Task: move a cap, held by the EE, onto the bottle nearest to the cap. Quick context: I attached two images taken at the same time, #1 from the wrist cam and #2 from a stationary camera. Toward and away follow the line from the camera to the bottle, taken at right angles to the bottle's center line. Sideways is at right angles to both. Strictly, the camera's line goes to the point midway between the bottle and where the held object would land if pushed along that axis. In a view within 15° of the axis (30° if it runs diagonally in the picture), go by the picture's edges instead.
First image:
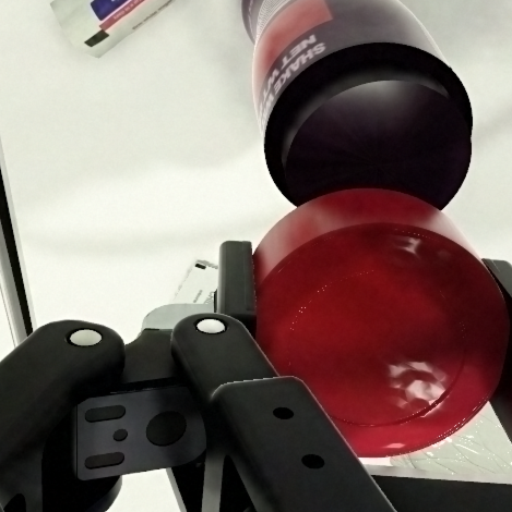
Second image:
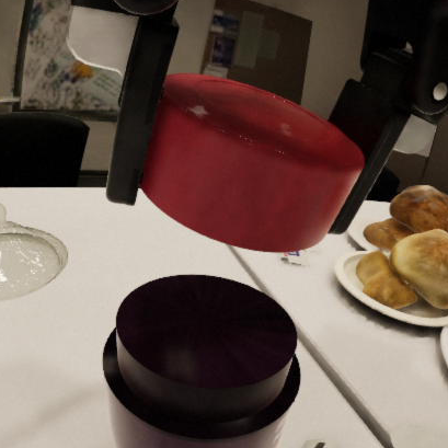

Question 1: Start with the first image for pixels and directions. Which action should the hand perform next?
Swing the cap's back end 16° further from the camera, pivoting on its leading end. Shift the cap 0.013 m to the right and 0.012 m nearer to the camera. Then slide it straight on.
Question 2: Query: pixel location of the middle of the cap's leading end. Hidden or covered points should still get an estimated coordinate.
(360, 300)
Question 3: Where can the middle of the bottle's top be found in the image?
(378, 165)
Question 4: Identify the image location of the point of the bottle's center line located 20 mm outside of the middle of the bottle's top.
(399, 216)
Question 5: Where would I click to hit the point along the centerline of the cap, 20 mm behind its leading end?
(375, 349)
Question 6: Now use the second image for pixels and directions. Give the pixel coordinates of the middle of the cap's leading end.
(235, 185)
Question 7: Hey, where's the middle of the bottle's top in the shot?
(207, 320)
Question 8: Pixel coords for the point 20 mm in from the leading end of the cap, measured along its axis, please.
(265, 109)
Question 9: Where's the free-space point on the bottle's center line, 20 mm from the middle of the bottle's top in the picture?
(219, 241)
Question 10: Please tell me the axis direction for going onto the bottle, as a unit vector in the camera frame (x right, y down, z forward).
[-0.18, 0.90, 0.40]
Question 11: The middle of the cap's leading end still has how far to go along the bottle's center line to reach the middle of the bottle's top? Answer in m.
0.028 m
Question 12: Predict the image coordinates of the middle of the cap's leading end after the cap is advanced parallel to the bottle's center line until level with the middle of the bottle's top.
(219, 283)
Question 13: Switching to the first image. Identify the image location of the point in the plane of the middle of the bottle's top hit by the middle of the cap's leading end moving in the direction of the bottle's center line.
(338, 222)
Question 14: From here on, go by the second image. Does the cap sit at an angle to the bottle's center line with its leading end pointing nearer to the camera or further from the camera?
further
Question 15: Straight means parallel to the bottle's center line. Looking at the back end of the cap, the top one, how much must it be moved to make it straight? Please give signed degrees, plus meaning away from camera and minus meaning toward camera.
+12°
